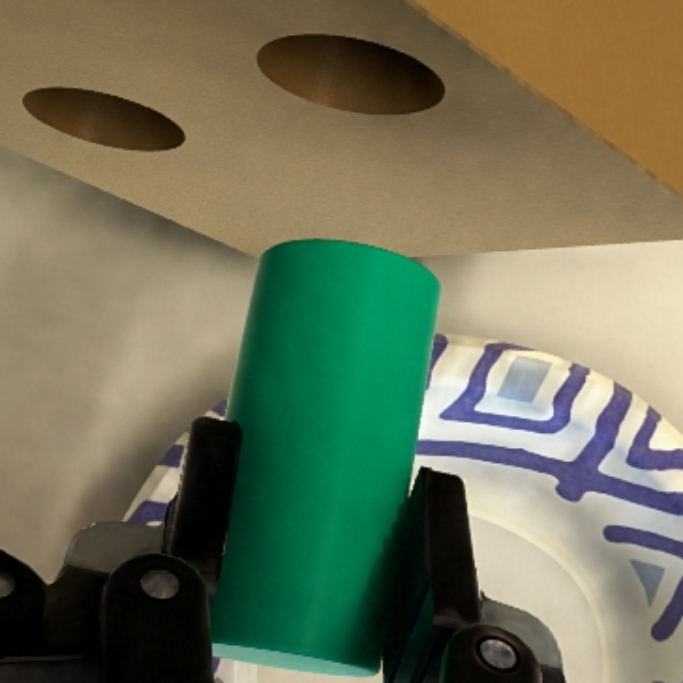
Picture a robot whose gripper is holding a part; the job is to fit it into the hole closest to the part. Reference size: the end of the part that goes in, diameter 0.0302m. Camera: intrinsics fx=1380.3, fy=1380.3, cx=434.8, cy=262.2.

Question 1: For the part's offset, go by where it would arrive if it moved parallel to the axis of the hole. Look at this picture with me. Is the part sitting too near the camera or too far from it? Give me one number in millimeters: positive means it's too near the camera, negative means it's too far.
-3.2 mm
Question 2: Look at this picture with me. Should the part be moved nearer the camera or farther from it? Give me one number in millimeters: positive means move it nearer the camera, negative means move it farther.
+3.2 mm
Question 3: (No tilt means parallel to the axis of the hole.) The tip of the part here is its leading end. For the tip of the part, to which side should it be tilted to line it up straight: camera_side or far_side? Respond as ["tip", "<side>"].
["tip", "camera_side"]
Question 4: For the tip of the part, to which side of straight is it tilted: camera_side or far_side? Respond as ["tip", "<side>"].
["tip", "far_side"]
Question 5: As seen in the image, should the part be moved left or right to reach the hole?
Left
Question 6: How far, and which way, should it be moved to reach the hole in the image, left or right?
5.9 mm left
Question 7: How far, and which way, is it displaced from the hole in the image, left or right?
5.9 mm right
